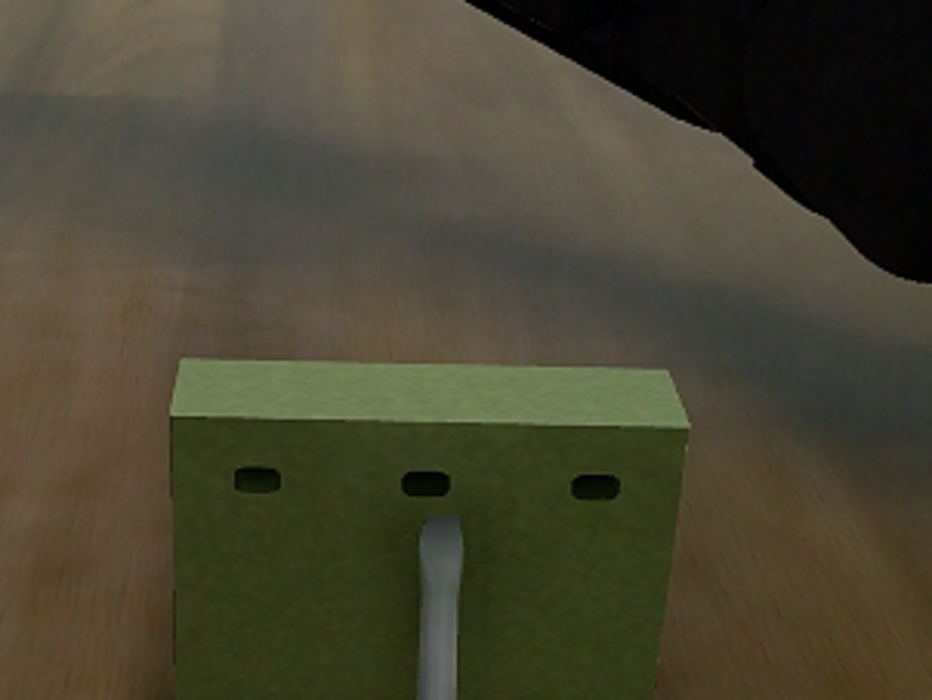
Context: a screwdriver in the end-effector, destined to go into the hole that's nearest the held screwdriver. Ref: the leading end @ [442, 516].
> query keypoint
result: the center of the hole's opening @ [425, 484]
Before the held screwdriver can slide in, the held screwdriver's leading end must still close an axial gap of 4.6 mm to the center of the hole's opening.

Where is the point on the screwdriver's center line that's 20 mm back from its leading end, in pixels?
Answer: [439, 583]

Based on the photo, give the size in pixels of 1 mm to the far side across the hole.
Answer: 6.1

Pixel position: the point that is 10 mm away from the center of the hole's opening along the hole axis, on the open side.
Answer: [428, 514]

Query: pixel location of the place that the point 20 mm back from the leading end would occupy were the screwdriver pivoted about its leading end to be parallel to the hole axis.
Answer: [449, 582]

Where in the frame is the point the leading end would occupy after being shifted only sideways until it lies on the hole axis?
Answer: [427, 497]

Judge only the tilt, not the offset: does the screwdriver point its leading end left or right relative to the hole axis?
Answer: right

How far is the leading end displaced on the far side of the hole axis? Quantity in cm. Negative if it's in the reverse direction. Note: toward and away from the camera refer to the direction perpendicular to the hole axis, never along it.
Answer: 0.33

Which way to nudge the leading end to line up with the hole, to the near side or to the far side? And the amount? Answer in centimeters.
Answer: 0.33 cm to the near side

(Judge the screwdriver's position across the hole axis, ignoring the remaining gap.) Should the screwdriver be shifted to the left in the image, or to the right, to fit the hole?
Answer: It should be shifted to the left.

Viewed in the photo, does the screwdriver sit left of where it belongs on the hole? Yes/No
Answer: No

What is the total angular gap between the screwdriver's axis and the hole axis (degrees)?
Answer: 3.7
